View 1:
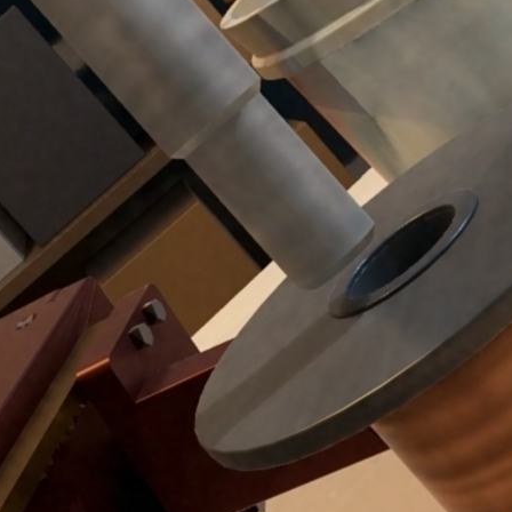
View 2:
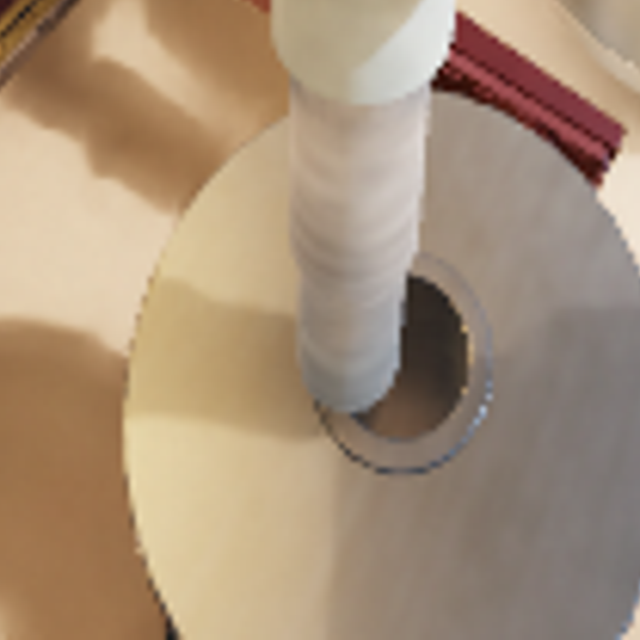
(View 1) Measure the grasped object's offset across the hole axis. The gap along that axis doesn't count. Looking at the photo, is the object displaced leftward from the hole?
Yes
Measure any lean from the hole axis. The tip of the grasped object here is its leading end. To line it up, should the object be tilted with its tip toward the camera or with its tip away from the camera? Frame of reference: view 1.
Tilt it 7° with its tip away from the camera.
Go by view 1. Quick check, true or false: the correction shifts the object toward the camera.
False
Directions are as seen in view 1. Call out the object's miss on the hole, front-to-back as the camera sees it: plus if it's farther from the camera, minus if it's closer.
-2.7 mm
